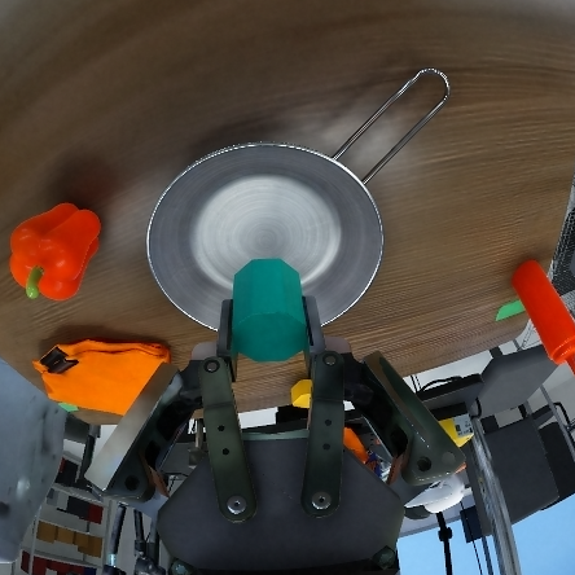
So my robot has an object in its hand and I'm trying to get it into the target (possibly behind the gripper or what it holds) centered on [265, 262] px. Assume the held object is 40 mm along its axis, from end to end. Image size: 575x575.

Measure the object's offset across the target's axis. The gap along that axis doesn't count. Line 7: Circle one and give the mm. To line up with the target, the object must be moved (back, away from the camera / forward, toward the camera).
Forward, toward the camera, 12.2 mm
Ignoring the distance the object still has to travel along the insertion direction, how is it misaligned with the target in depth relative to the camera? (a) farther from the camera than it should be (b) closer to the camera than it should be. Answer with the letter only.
a
